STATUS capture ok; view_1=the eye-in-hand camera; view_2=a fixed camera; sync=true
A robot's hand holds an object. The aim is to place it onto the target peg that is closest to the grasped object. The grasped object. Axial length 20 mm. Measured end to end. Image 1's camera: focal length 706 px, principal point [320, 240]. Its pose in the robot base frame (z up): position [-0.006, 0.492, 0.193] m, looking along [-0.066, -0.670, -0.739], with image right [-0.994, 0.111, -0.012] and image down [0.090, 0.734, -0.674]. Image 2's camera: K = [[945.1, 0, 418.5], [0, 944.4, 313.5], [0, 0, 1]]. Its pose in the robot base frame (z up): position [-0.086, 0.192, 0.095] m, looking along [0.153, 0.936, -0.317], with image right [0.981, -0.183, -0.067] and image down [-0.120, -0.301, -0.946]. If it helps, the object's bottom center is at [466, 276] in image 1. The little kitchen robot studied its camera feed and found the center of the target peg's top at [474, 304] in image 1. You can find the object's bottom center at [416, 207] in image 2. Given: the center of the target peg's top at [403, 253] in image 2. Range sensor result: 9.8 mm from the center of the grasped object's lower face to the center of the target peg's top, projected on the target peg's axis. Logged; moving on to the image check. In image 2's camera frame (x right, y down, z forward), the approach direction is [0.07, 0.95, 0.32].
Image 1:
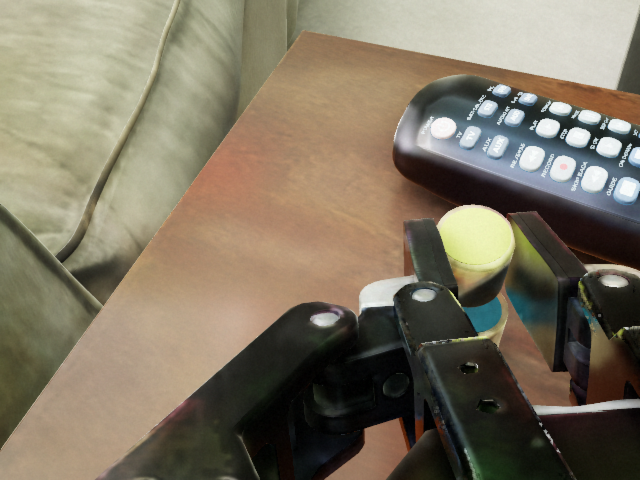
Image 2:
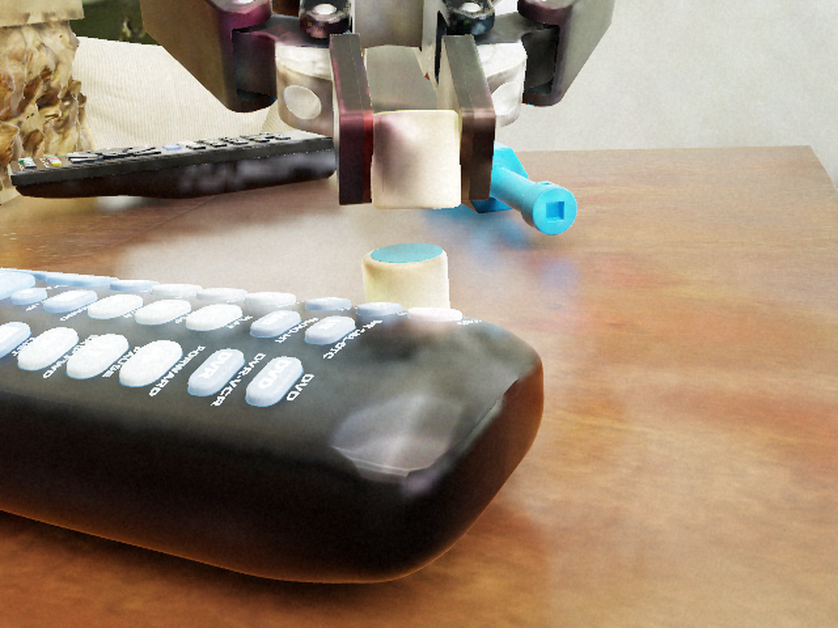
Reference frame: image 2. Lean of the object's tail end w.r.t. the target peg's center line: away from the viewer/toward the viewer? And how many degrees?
10 degrees away
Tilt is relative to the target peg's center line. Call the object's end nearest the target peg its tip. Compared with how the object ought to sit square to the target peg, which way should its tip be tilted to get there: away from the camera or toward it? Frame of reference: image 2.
Away from the camera
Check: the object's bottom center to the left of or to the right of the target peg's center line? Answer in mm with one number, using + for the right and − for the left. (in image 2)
3.4
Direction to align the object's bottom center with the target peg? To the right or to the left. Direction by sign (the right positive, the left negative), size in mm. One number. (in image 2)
-3.4
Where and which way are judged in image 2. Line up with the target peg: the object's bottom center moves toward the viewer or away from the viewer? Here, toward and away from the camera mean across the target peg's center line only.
away
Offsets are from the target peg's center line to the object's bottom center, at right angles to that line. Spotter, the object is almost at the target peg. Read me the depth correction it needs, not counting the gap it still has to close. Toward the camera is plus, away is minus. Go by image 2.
-1.1 mm
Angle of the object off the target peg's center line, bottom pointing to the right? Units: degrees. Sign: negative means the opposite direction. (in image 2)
-2
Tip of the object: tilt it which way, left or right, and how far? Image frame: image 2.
2° to the right
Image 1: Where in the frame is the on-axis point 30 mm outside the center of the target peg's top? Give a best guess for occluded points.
[493, 225]
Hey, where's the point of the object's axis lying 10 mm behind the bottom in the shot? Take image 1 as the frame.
[470, 256]
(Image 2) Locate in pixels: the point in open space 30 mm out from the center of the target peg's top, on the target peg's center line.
[392, 109]
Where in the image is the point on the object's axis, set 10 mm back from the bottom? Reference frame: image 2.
[414, 158]
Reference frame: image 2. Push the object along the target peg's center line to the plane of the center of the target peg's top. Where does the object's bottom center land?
[419, 253]
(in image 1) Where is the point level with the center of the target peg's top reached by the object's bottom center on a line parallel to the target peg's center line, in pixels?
[460, 300]
